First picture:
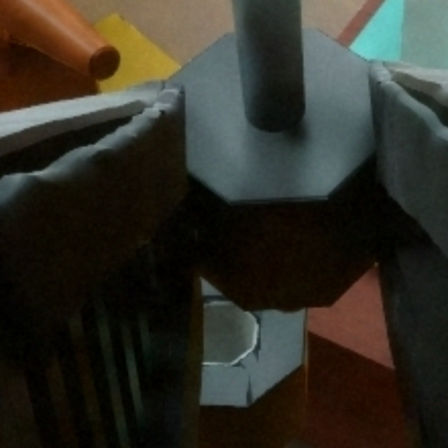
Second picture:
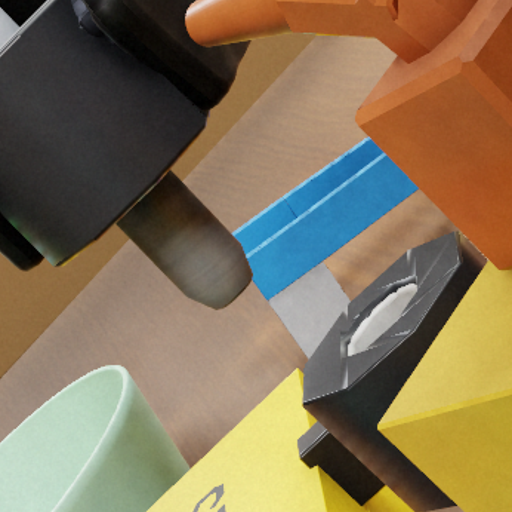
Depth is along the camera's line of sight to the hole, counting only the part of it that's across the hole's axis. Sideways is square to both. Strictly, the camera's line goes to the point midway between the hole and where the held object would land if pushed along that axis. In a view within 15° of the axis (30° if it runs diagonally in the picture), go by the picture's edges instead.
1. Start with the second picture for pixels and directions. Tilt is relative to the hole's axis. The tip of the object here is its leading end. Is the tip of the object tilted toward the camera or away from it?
toward
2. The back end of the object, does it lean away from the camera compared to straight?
Yes
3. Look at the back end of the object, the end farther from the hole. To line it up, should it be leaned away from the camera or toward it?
Toward it
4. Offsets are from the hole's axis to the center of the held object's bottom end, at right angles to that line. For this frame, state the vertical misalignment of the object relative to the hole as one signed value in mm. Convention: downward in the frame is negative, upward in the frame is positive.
-7.6 mm
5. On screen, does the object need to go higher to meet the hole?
Yes
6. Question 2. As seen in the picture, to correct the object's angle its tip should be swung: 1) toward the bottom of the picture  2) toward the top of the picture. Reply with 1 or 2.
2
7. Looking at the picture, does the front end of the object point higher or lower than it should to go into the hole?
lower
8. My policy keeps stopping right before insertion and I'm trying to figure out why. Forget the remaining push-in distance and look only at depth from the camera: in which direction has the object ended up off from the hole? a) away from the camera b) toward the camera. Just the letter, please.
a
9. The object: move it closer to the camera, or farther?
Closer
